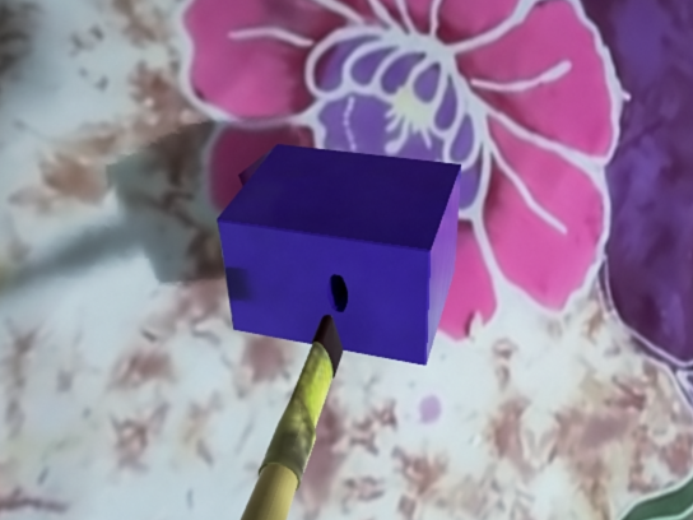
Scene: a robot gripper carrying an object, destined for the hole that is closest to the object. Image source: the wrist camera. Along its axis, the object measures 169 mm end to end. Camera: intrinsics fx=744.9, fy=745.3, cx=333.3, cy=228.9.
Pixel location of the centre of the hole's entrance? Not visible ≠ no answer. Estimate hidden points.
[337, 293]
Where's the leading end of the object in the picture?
[333, 332]
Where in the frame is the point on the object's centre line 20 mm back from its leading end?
[310, 394]
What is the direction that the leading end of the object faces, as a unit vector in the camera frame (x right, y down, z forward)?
[0.22, -0.47, 0.86]
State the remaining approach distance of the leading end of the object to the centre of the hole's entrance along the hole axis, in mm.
16.8 mm
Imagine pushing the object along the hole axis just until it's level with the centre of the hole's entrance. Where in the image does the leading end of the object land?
[355, 285]
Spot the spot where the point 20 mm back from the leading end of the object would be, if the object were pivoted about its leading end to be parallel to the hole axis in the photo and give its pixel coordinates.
[301, 400]
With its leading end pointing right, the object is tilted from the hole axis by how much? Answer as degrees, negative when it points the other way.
-3
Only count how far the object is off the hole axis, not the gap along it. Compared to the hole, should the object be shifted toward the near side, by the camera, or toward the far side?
Toward the far side, 4.7 mm.
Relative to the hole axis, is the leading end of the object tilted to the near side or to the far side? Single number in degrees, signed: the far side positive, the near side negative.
7
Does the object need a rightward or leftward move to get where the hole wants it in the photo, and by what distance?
Leftward, 2.9 mm
